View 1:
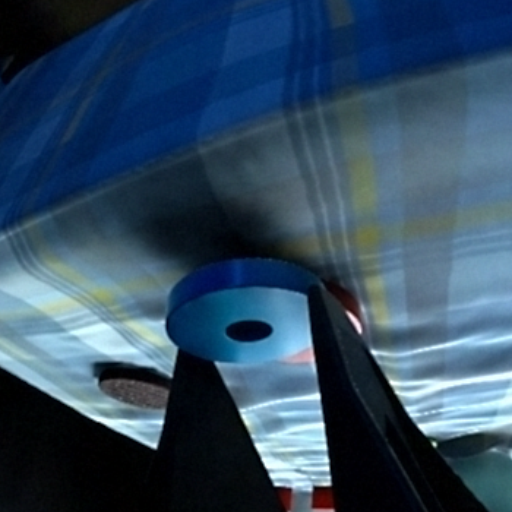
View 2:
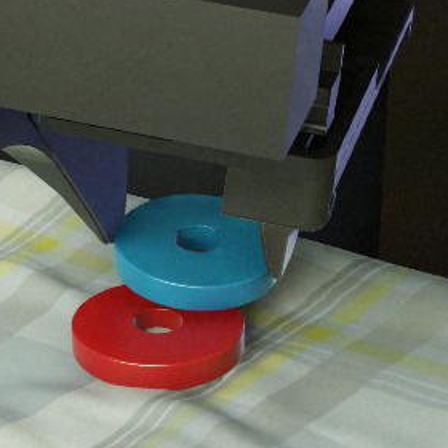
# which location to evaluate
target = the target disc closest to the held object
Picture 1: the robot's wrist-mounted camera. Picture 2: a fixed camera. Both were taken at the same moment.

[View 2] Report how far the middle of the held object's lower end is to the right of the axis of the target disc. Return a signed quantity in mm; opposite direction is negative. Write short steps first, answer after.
Leading end at (196, 263), target disc at (157, 320)
Gap along the axis ≈ 4.0 mm
Pushed straight on, it lands at (196, 276)
Its miss has a component of 38.6 px to the right
Scale that way ≈ 3.77 px/mm
Offset = 38.6 / 3.77 = 10.2 mm
Answer: +10.2
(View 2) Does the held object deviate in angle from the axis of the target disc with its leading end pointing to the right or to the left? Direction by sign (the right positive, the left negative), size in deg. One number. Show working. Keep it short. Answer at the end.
Leading end at (196, 263)
10 mm back along its center line: (198, 232)
If it were straight, that would be at (196, 230)
The difference has a component of 2.1 px to the right
At about 3.74 px/mm, that's 2.1 / 3.74 = 0.6 mm
Its rear end leans asin(0.6 / 10) = 3° that way, so its leading end points to the left
Answer: -3
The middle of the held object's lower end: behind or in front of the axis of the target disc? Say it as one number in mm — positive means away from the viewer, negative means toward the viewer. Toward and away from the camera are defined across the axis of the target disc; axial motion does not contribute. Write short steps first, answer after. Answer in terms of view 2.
View 2: leading end at (196, 263), target disc at (157, 320)
View 1: leading end at (247, 305), target disc at (293, 334)
Let g be the gap along the axis, d the offset away from view 2's camera, and s the offset to the right in view 2
s ≈ 10.2 mm
In view 2 it looks 15.3 mm out along the axis: 0.87 g + 0.49 d - 0.01 s = 15.3
In view 1 it looks -13.2 mm across the axis (right is positive): -0.79 d + 0.61 s = -13.2
Solving: g = 3.9 mm, d = 24.6 mm
Answer: +24.6
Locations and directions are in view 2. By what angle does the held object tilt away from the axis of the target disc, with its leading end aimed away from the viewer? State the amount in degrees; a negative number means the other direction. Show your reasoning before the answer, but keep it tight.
Leading end at (196, 263)
10 mm back along its center line: (198, 232)
If it were straight, that would be at (196, 230)
The difference has a component of 2.0 px toward the viewer
At about 1.66 px/mm, that's 2.0 / 1.66 = 1.2 mm
Its rear end leans asin(1.2 / 10) = 7° that way, so its leading end points away from the viewer
Answer: +7
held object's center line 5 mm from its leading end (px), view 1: (247, 321)
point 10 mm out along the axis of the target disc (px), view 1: (291, 362)
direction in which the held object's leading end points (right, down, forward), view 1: [-0.02, -0.83, 0.55]
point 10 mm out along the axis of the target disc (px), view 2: (157, 286)
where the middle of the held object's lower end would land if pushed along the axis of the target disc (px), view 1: (248, 294)
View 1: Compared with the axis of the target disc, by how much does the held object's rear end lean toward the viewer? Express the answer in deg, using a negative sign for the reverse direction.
-1
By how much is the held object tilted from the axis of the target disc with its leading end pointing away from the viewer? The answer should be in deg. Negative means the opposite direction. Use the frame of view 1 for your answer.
-1
